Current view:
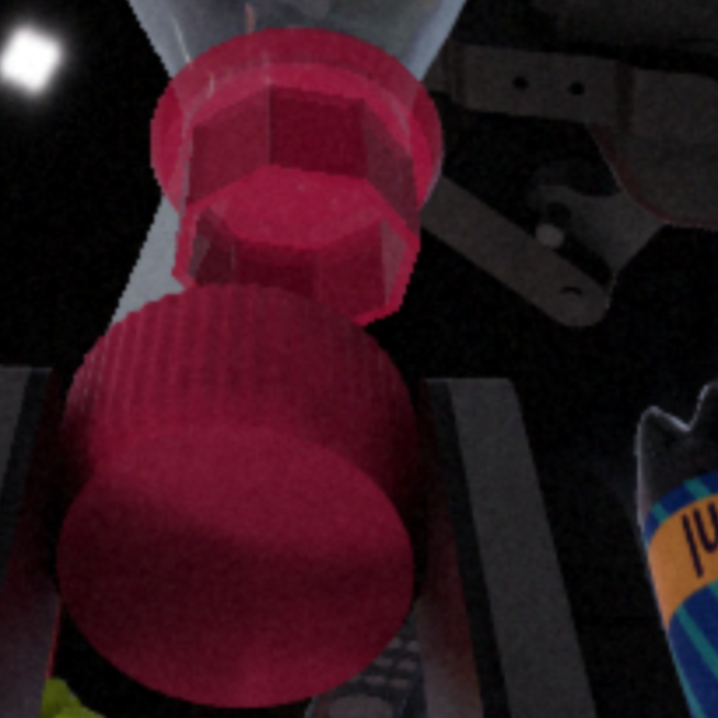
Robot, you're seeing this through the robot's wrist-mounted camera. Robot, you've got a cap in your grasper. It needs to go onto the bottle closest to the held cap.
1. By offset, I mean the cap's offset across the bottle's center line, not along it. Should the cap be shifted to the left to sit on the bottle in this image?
No
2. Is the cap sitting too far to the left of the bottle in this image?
Yes
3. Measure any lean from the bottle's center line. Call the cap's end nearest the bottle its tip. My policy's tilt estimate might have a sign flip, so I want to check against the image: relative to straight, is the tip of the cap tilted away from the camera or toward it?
The tip is tilted away from the camera.
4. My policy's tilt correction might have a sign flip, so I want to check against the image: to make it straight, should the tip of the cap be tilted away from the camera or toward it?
The tip should be tilted toward the camera.
